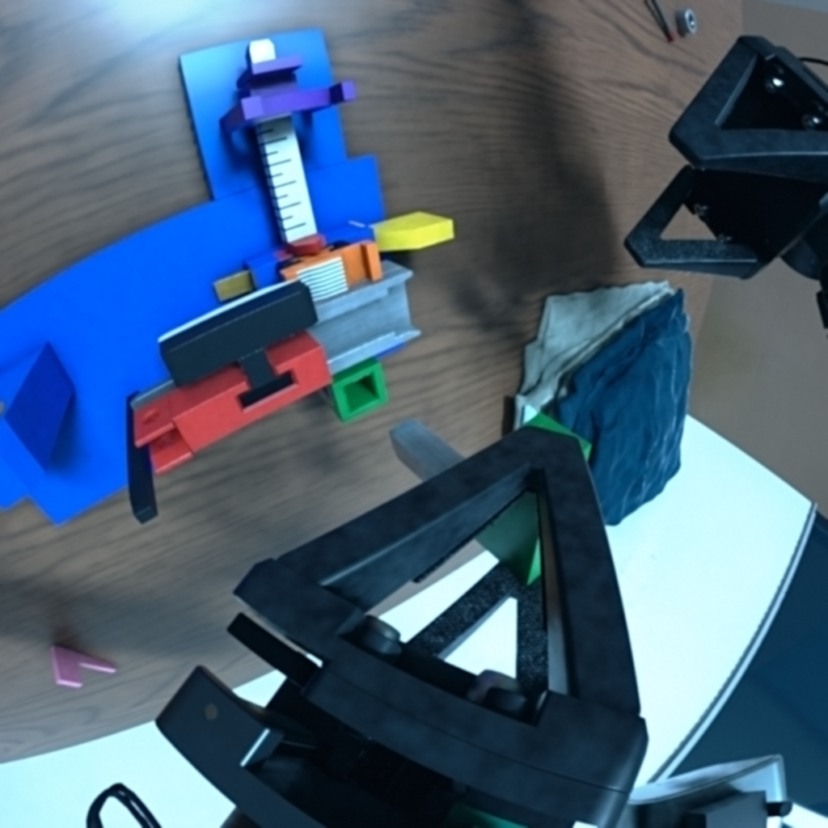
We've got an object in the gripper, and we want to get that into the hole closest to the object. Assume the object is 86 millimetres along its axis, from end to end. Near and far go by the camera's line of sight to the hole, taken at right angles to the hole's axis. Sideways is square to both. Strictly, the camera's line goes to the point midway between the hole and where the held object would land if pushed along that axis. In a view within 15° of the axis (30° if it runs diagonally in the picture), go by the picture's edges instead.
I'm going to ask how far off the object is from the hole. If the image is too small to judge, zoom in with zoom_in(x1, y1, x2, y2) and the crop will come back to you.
zoom_in(300, 350, 460, 510)
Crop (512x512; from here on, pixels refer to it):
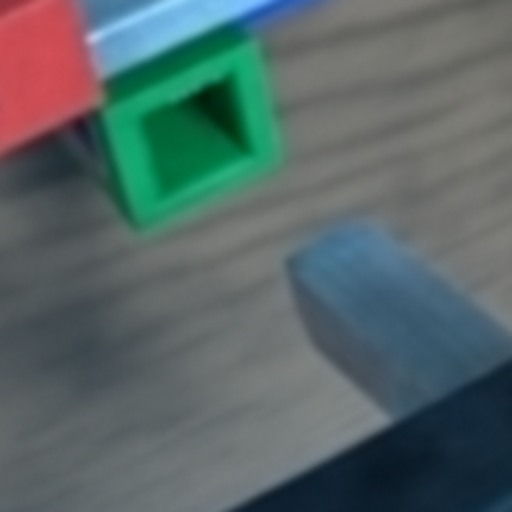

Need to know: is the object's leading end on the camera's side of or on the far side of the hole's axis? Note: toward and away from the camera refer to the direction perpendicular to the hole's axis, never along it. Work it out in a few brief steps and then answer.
Leading end at (320, 266), hole at (196, 139)
Gap along the axis ≈ 27.4 mm
Pushed straight in, it lands at (227, 172)
Its miss has a component of 44.9 px away from the camera
Scale that way ≈ 4.86 px/mm
Offset = 44.9 / 4.86 = 9.2 mm
Answer: Far side

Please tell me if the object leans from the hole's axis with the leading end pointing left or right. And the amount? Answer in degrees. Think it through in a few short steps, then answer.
Leading end at (320, 266)
20 mm back along its center line: (409, 342)
If it were straight, that would be at (401, 348)
The difference has a component of 9.2 px right
At about 7.62 px/mm, that's 9.2 / 7.62 = 1.2 mm
Its back end leans asin(1.2 / 20) = 3° that way, so its leading end points left
Answer: Left, 3 degrees

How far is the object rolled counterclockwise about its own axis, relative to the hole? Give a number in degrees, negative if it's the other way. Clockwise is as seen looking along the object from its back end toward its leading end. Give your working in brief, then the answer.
Across its leading end, its midline runs from (287, 287) to (353, 246)
Matched to the hole, that would run from (287, 287) to (353, 246)
So it's rolled about 0°
Answer: 0

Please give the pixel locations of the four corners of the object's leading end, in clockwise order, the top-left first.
(280, 257), (347, 216), (358, 275), (294, 315)

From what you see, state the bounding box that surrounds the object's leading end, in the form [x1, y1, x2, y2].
[280, 216, 358, 315]

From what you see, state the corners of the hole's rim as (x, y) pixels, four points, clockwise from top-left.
(136, 120), (233, 73), (252, 157), (161, 204)

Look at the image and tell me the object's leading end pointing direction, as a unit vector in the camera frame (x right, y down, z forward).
[-0.60, -0.47, 0.64]

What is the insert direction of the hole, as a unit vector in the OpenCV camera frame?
[-0.55, -0.50, 0.67]

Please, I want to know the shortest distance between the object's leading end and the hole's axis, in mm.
9.2 mm
